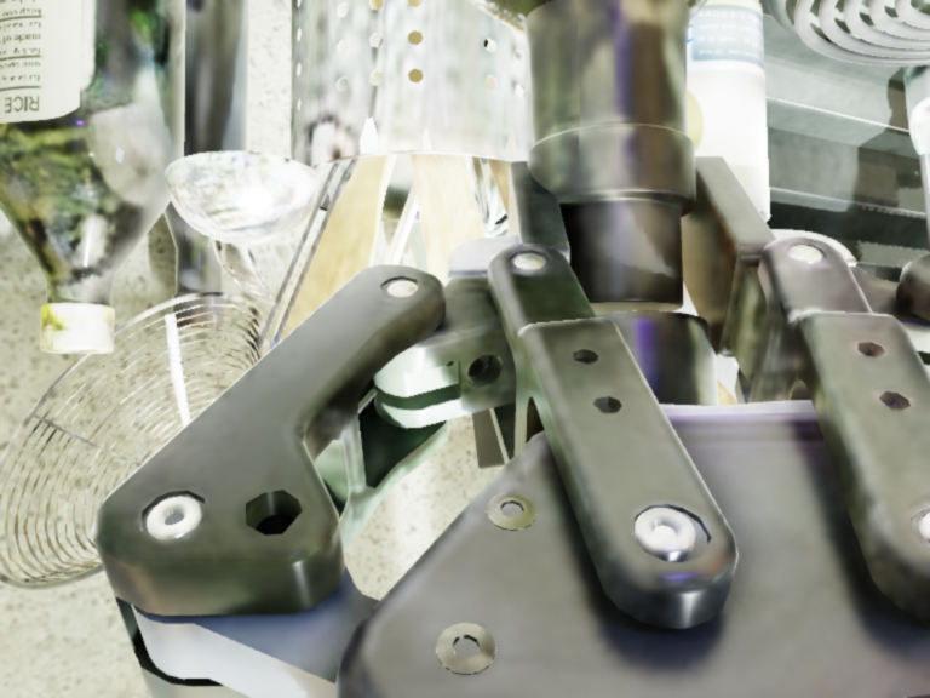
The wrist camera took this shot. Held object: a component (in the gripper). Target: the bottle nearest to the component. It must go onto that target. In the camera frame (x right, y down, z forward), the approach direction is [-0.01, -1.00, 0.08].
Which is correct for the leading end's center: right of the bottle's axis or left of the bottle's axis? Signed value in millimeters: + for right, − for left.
+2.0
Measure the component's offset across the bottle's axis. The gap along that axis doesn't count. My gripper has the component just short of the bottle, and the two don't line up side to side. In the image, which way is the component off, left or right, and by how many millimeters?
Right, 2.0 mm
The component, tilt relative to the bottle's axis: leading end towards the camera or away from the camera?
away
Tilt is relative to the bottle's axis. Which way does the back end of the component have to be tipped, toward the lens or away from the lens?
Away from the lens
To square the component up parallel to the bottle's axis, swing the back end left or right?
left
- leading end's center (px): [625, 329]
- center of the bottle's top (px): [613, 310]
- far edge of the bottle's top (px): [614, 318]
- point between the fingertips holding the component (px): [610, 203]
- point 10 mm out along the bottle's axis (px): [615, 365]
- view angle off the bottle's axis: 83°
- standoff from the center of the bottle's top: 3.5 mm
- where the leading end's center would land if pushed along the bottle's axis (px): [625, 309]
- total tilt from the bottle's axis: 7°
